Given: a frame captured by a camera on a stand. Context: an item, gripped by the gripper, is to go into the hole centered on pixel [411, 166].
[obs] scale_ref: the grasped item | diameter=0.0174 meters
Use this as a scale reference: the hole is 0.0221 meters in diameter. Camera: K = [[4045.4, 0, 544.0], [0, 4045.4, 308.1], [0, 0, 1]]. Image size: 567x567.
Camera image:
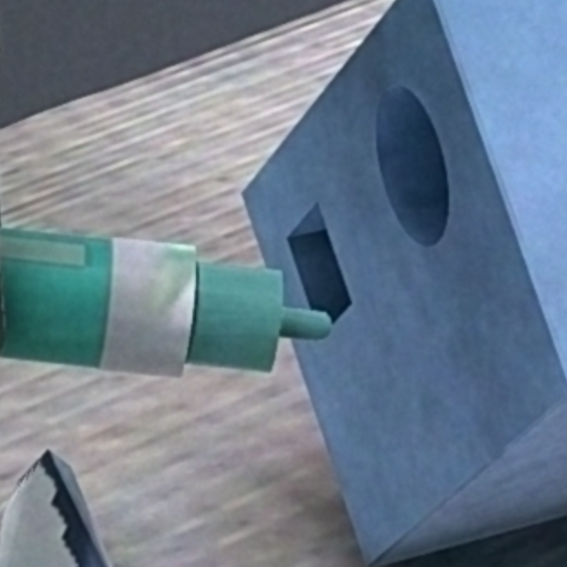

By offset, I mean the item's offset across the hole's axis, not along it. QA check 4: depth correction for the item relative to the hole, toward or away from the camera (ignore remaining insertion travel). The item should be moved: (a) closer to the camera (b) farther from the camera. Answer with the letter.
b
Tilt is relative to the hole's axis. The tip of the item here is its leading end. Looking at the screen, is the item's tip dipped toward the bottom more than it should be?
Yes
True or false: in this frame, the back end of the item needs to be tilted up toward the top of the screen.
False
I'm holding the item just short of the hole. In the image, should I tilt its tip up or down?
Up
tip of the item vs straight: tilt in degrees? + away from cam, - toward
-14°
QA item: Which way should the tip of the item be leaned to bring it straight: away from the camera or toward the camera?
The tip should be leaned 14° away from the camera.
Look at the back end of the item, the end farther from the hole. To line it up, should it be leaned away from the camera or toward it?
Toward it
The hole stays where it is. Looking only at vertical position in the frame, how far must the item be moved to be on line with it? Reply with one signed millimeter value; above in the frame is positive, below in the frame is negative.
+18.4 mm
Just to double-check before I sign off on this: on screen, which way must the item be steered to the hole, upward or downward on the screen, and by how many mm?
Upward, 18.4 mm
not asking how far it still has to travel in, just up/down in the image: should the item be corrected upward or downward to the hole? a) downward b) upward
b
